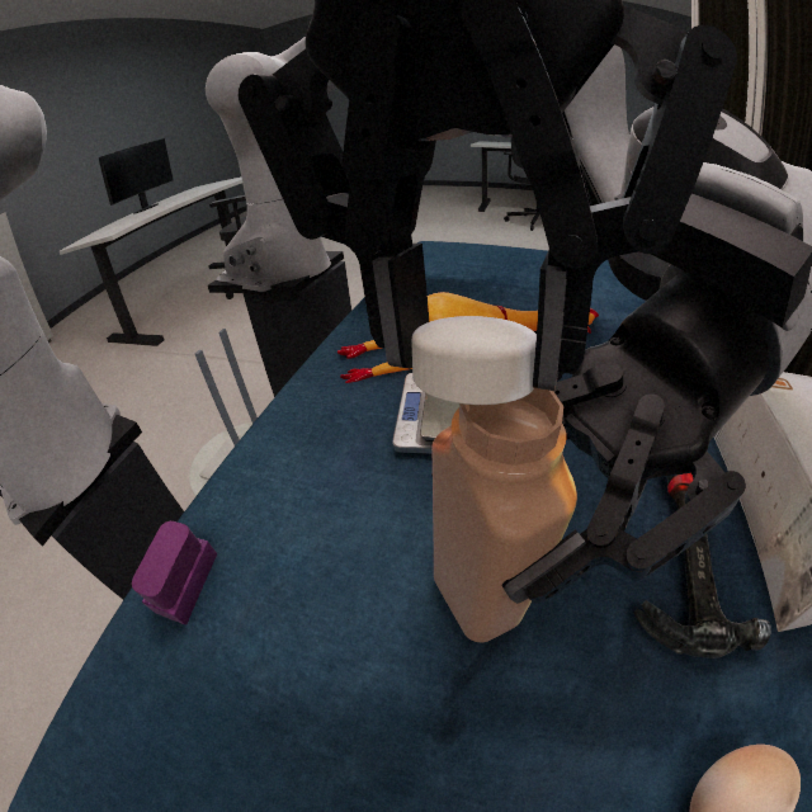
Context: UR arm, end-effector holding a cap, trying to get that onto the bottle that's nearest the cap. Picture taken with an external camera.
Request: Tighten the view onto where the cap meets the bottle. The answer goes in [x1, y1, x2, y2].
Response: [300, 310, 610, 620]
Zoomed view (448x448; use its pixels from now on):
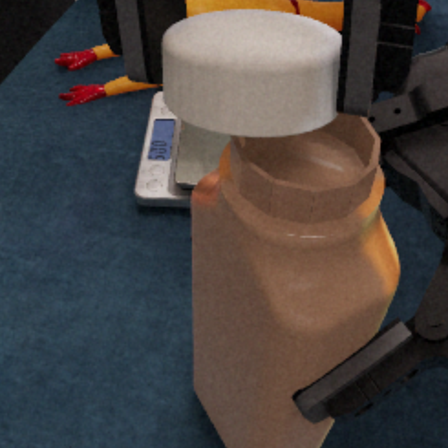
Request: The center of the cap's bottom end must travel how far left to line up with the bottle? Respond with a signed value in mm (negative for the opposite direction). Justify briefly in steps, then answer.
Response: Bottom at (252, 97), bottle at (307, 136)
Gap along the axis ≈ 8.2 mm
Pushed straight on, it lands at (250, 125)
Its miss has a component of 57.1 px left
Scale that way ≈ 4.26 px/mm
Offset = 57.1 / 4.26 = 13.4 mm
So: -13.4
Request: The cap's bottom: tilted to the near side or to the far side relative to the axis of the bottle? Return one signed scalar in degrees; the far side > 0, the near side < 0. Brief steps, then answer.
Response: If it were straight, the cap would be seen about 54° from end-on
It's seen about 67° from end-on
Its back end leans 67 - 54 = 13° to the far side, so its bottom points to the near side
So: -13
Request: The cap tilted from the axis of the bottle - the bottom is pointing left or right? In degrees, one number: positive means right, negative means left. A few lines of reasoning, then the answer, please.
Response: Bottom at (252, 97)
10 mm back along its center line: (254, 55)
If it were straight, that would be at (254, 60)
The difference has a component of 0.8 px left
At about 4.55 px/mm, that's 0.8 / 4.55 = 0.2 mm
Its back end leans asin(0.2 / 10) = 1° that way, so its bottom points right
So: +1
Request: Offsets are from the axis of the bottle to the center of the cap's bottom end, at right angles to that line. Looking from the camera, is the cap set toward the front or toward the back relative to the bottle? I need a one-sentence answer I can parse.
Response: It is set toward the back.
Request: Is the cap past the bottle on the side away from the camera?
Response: Yes
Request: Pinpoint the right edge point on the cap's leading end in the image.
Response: (342, 104)
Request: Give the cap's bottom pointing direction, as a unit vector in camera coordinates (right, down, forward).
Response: [0.03, 0.89, 0.46]
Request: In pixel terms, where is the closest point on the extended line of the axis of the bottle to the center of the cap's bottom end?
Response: (310, 108)
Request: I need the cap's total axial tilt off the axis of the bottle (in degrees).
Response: 13
